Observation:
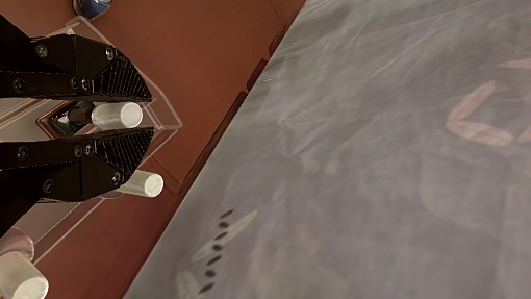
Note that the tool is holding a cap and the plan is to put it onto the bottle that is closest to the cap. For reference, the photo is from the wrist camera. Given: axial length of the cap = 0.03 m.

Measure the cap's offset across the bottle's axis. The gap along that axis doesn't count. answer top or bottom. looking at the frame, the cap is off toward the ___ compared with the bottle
bottom
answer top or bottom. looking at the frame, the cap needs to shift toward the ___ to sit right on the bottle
top
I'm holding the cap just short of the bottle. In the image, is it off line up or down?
down
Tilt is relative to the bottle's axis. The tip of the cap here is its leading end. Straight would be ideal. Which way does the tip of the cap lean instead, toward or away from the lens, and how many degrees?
Toward the lens, 5.2°
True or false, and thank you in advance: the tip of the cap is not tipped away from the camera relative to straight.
True
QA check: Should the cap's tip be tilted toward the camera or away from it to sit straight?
The tip should be tilted 5.2° away from the camera.
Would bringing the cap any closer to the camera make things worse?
Yes
